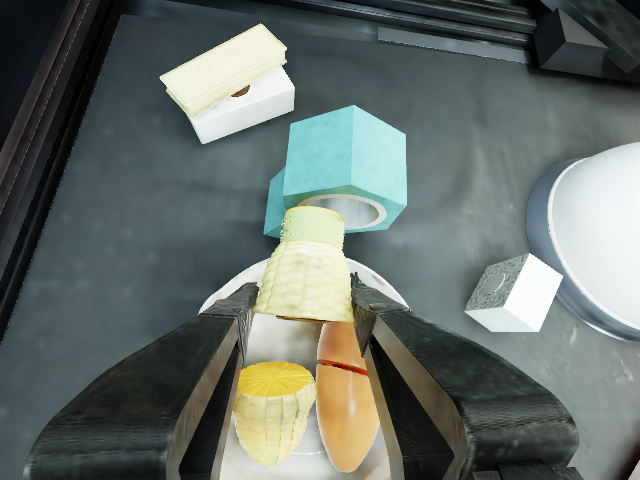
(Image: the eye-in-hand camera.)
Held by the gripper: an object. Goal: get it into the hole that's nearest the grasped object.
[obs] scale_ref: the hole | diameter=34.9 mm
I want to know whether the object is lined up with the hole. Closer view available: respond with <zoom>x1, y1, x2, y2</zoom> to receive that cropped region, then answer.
<zoom>160, 90, 430, 360</zoom>
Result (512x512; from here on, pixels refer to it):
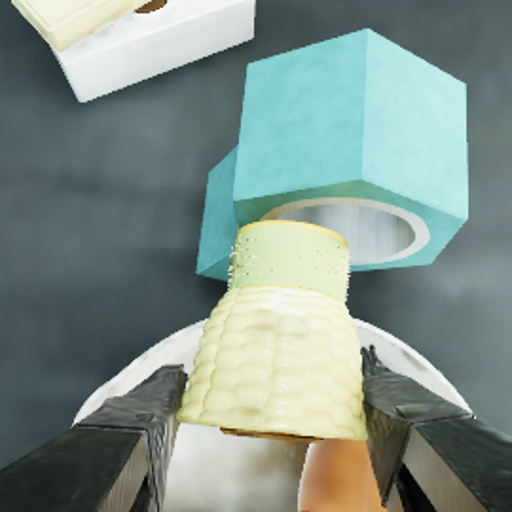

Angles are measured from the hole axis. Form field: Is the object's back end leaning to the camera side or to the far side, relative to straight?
The back end leans 2° to the far side.

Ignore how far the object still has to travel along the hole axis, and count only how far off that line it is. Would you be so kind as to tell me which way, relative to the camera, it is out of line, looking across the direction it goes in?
Toward the camera

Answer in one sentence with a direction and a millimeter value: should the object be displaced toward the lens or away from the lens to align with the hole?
It should be displaced 11.2 mm away from the lens.

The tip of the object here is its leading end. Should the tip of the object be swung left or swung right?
It should be swung left.

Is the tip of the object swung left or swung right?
It's swung right.

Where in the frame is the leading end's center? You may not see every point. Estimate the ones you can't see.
(292, 240)

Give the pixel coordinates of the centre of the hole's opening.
(342, 235)

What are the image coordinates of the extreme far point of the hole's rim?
(338, 260)

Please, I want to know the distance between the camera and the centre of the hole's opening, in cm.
13.8 cm

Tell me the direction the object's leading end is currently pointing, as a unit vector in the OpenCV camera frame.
[0.10, -0.96, 0.25]

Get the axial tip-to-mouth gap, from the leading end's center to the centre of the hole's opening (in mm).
6.5 mm

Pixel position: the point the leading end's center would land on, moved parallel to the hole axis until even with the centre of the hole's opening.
(294, 213)

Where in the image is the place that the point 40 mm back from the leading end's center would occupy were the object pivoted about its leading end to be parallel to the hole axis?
(278, 427)
